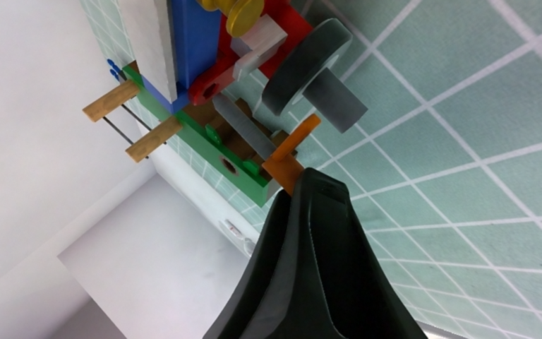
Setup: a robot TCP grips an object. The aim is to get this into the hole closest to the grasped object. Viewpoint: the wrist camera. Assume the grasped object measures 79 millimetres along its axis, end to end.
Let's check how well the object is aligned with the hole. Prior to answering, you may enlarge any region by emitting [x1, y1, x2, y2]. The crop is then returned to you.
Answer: [170, 50, 270, 150]
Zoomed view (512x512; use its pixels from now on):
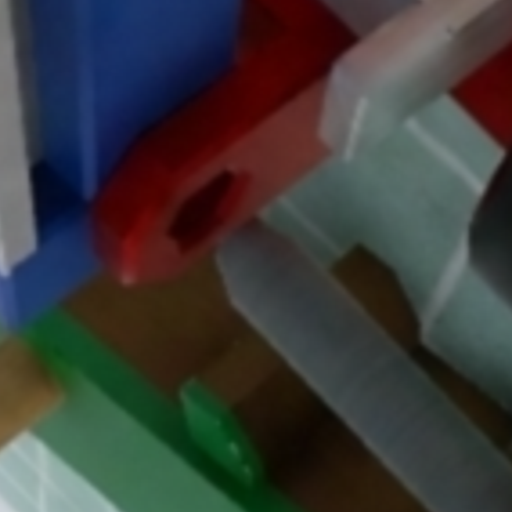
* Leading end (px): (233, 237)
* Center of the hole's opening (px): (205, 211)
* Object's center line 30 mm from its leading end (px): (464, 481)
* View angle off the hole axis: 71°
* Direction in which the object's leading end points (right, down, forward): [-0.69, -0.72, 0.02]
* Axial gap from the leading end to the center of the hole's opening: 0.6 cm
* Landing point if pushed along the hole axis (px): (189, 194)
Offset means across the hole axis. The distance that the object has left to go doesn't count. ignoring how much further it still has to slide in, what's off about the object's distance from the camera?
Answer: it's too close
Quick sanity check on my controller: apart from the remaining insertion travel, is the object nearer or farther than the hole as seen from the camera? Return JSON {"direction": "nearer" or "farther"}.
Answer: {"direction": "nearer"}
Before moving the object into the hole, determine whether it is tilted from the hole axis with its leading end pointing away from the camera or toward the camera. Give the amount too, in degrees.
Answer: Away, 1°
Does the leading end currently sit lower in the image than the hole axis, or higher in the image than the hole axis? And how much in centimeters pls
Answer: 0.0 cm
